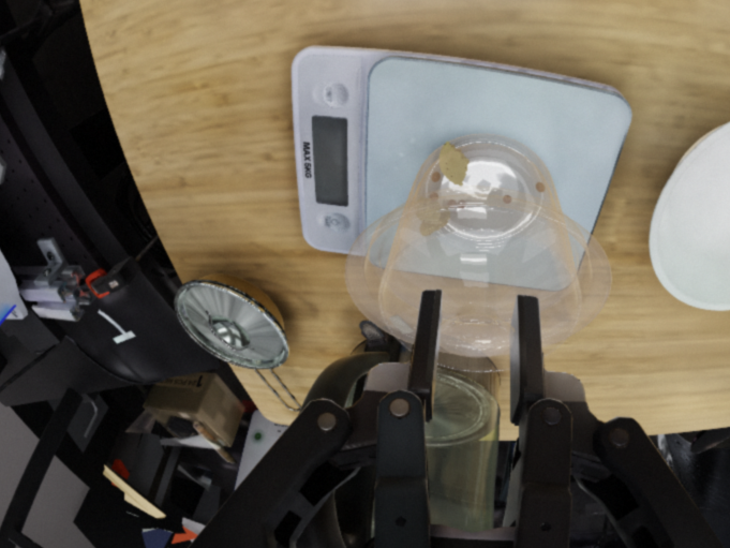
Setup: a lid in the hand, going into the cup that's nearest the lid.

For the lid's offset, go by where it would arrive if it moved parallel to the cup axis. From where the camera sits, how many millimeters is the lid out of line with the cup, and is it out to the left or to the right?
1 mm, to the left

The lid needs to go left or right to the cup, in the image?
Right

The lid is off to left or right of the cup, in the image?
Left

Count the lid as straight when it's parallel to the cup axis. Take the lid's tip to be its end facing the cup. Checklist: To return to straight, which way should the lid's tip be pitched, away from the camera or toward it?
The tip should be pitched 13° away from the camera.

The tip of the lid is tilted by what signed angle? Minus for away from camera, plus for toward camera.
+13°

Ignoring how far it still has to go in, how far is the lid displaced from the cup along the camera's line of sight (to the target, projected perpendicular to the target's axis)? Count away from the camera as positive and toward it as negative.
-34 mm

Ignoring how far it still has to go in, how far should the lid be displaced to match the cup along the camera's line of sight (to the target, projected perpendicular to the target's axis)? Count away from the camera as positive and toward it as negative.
+34 mm
